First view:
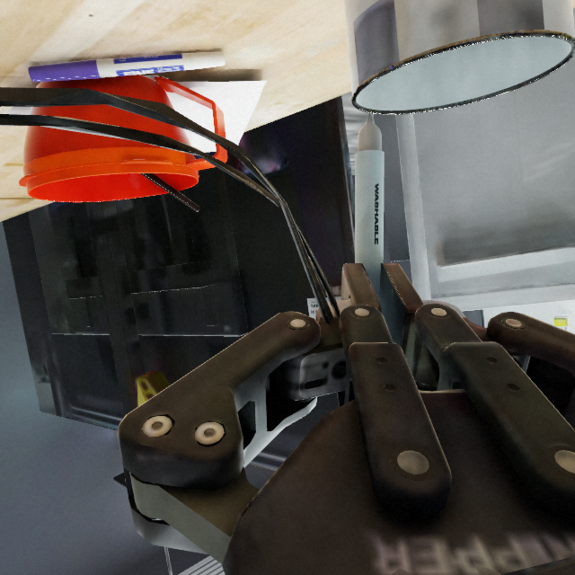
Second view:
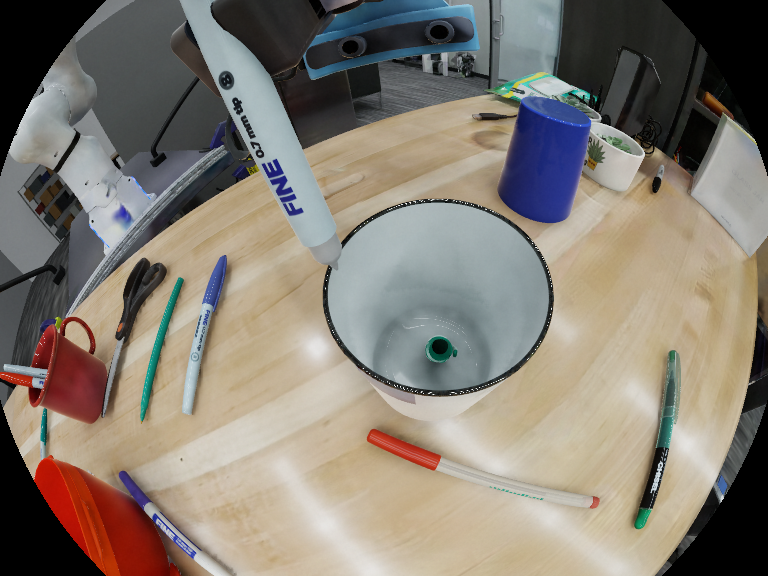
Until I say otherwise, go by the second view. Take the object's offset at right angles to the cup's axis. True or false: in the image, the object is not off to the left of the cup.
False
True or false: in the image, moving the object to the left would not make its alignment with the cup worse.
False
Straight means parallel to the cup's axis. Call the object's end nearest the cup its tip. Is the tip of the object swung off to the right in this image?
Yes.
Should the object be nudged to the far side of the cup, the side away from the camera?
No
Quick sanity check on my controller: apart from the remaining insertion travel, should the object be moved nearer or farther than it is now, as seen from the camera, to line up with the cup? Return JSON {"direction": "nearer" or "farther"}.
{"direction": "nearer"}
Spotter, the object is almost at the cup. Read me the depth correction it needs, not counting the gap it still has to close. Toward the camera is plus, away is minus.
+4.8 mm
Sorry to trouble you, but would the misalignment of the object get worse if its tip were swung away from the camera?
No
